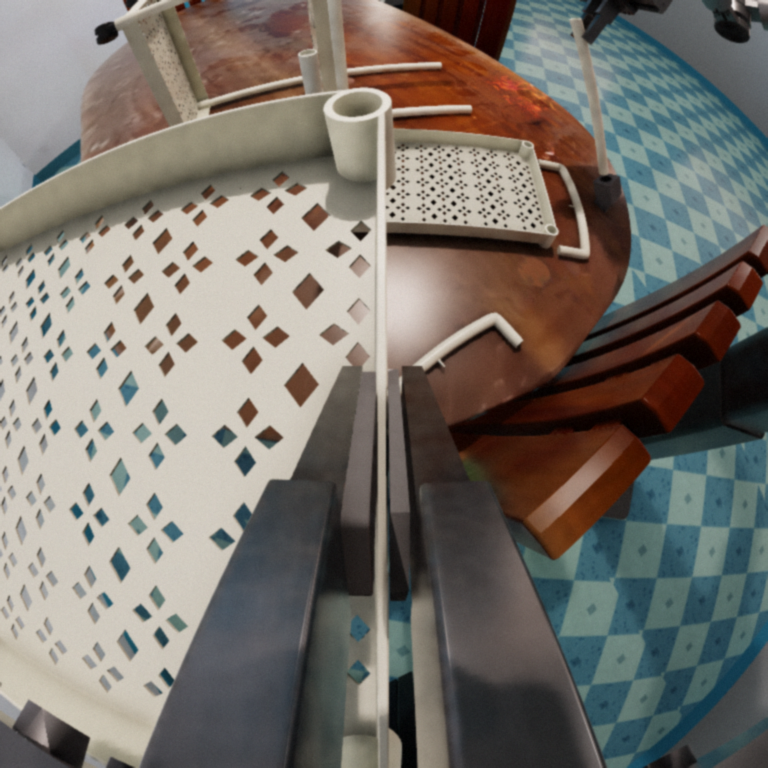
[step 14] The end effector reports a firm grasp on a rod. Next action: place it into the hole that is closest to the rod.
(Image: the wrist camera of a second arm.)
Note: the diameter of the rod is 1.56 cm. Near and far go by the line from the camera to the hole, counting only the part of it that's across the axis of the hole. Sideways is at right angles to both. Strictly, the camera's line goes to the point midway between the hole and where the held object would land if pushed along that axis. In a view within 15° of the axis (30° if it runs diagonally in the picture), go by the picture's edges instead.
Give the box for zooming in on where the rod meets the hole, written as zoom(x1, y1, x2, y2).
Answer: zoom(570, 110, 670, 210)
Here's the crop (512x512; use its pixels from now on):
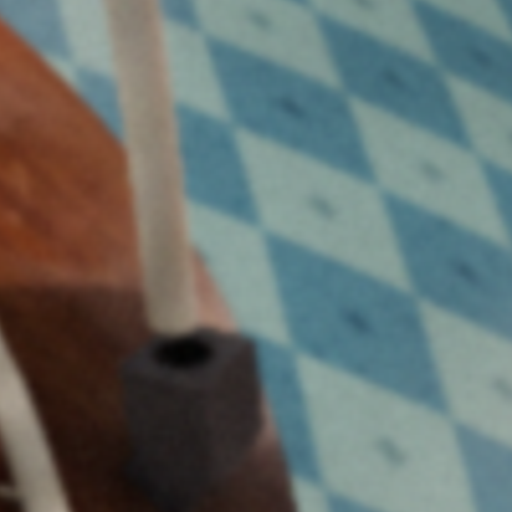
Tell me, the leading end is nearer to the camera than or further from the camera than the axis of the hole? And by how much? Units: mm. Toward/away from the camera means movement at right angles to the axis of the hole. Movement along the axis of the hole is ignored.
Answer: Can't tell exactly from this view: probably between 2.0 mm nearer and 12.0 mm further. I'd look again from closer, or from another side.
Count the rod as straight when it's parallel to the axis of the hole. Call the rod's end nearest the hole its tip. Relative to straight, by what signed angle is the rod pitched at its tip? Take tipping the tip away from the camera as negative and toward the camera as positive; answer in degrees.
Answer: -4°
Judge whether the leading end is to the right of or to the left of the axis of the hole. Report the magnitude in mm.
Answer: 1.8 mm left
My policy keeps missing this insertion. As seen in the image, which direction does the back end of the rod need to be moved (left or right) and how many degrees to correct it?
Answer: Left, 4 degrees
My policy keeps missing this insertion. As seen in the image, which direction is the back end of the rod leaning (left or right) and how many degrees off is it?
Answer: Right, 4 degrees
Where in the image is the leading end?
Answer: (173, 321)
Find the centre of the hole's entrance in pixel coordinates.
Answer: (184, 353)
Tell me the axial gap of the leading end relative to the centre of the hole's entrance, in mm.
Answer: 9.9
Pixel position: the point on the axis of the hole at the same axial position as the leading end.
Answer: (179, 325)
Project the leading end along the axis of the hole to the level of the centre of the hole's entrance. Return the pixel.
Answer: (177, 349)
